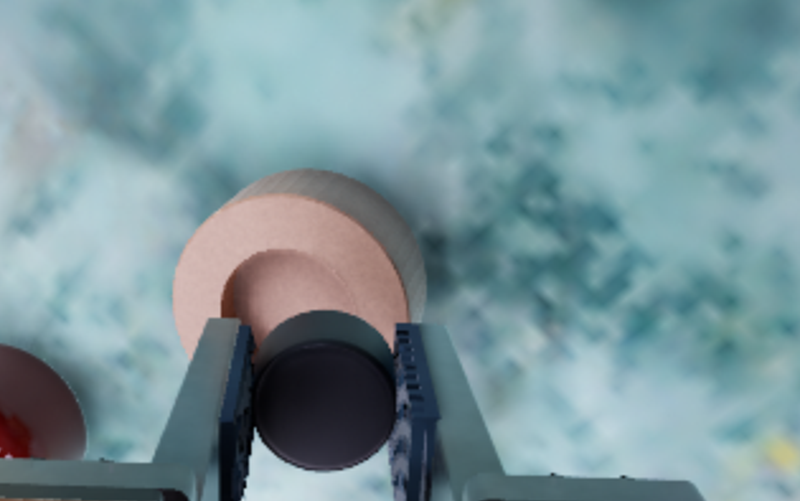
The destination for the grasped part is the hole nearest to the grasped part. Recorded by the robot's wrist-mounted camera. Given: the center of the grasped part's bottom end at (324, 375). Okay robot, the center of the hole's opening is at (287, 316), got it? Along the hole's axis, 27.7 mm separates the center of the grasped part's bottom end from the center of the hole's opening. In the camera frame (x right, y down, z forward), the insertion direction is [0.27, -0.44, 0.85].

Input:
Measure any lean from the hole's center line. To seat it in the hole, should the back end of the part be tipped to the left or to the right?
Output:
left

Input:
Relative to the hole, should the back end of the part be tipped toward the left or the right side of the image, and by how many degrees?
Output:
Toward the left side, 14 degrees

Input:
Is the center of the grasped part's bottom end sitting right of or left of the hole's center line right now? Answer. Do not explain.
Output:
right

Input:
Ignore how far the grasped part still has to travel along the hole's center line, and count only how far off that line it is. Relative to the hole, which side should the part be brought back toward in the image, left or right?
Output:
Left

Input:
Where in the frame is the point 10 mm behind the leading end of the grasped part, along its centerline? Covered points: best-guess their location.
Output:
(324, 400)

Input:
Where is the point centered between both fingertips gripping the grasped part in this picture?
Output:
(324, 384)

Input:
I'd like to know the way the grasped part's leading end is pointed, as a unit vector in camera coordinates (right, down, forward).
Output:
[0.04, -0.47, 0.88]

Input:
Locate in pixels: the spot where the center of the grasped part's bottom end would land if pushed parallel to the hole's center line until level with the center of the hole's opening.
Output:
(356, 320)
